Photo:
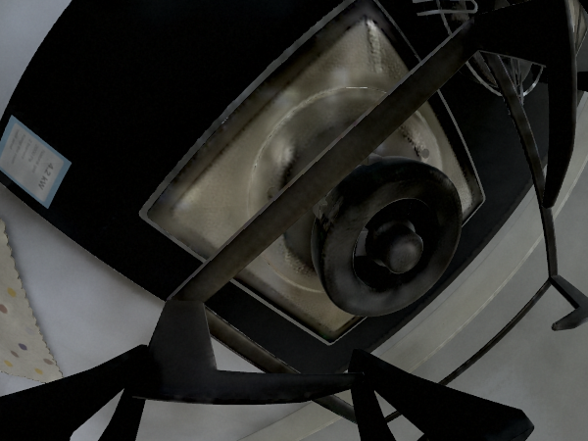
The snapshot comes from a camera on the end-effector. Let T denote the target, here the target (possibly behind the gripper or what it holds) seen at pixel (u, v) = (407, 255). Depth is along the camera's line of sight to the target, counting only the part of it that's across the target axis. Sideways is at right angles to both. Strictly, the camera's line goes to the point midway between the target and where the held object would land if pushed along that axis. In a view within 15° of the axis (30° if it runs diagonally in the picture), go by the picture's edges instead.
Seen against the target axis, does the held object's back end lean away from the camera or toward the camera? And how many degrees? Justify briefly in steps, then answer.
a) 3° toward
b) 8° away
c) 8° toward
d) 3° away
Leading end at (439, 292)
50 mm back along its center line: (487, 348)
If it were straight, that would be at (490, 351)
The difference has a component of 3.6 px toward the camera
At about 0.51 px/mm, that's 3.6 / 0.51 = 7.1 mm
Its back end leans asin(7.1 / 50) = 8° that way, so its leading end points away from the camera
=> c
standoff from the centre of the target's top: 40.8 mm
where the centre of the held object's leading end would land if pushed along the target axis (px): (405, 257)
